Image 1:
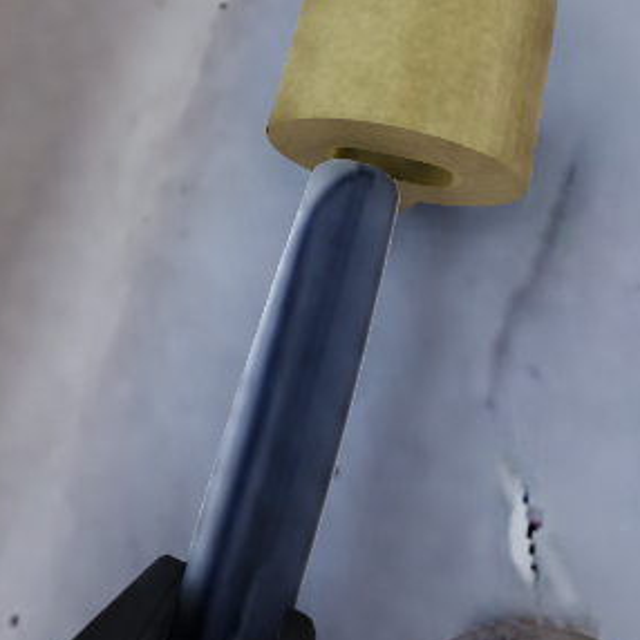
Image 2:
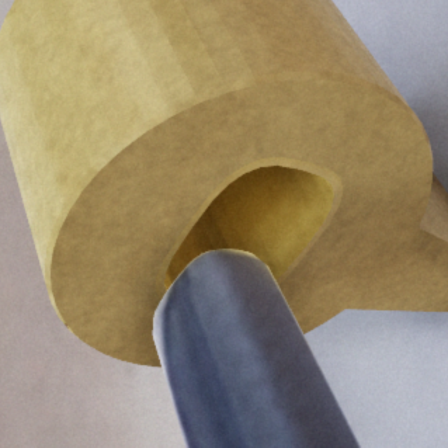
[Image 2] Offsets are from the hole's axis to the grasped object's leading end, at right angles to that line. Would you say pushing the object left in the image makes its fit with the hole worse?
Yes
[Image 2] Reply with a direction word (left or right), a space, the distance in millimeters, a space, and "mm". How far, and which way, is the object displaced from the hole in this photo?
left 5.4 mm
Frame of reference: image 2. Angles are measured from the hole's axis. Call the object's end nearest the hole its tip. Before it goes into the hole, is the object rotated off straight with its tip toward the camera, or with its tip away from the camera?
It's rotated with its tip toward the camera.
